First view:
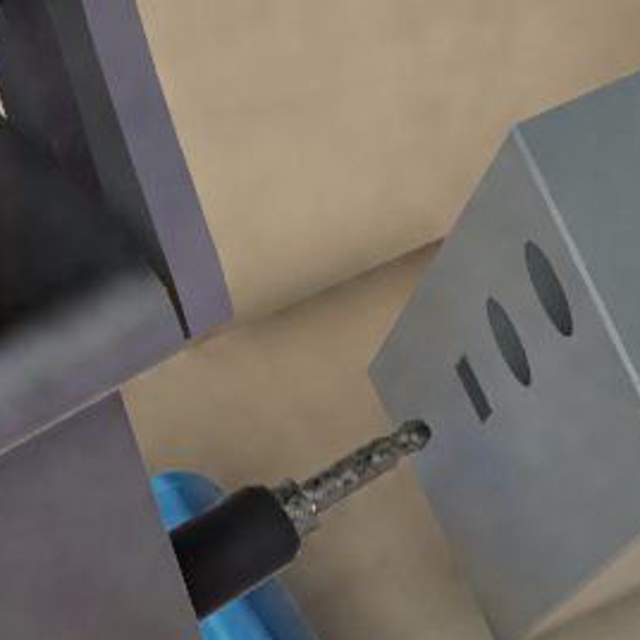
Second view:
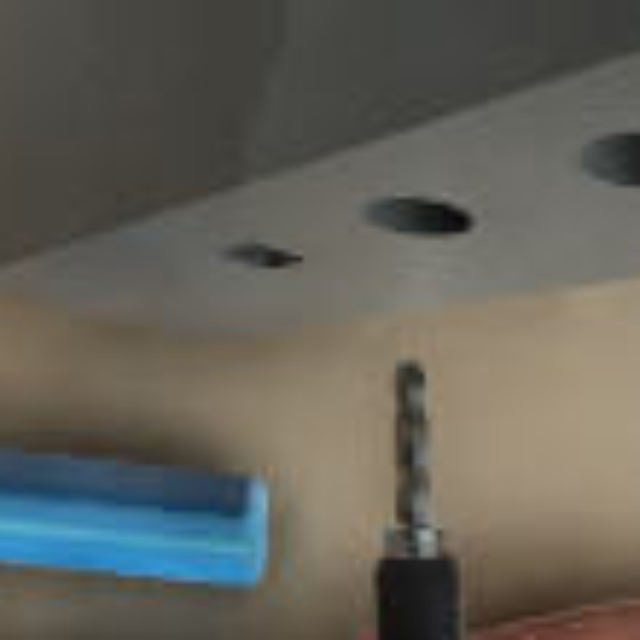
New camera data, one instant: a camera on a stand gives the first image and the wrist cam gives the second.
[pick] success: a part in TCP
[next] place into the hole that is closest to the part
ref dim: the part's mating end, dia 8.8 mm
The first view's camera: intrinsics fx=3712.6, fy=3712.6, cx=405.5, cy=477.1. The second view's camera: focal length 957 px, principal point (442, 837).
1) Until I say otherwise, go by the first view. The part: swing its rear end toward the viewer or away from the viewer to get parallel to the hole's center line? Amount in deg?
2 degrees away

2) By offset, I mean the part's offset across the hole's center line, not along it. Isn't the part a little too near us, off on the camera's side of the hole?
No

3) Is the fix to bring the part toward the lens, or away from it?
Toward the lens, 3.6 mm.

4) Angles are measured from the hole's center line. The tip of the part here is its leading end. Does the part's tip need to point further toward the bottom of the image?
Yes

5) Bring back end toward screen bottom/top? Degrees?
Toward screen top, 7°

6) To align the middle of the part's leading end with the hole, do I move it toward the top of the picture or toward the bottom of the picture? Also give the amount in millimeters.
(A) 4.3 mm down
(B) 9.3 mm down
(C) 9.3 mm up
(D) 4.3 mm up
D
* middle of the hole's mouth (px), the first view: (508, 342)
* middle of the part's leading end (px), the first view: (427, 426)
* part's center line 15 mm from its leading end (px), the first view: (299, 505)
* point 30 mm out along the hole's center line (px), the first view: (228, 466)
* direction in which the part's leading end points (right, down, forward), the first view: [0.83, -0.51, 0.22]
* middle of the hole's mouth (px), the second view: (417, 218)
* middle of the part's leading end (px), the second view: (408, 361)
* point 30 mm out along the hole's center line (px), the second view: (394, 589)
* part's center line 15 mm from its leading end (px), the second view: (414, 532)
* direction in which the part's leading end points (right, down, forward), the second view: [-0.03, -0.93, -0.37]
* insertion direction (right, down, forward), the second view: [0.08, -0.95, -0.29]
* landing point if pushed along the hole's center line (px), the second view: (416, 238)
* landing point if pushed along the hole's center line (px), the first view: (518, 385)

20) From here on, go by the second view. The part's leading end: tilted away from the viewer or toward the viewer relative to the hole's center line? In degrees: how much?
4 degrees toward

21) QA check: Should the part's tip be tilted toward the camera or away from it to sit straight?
The tip should be tilted 4° away from the camera.
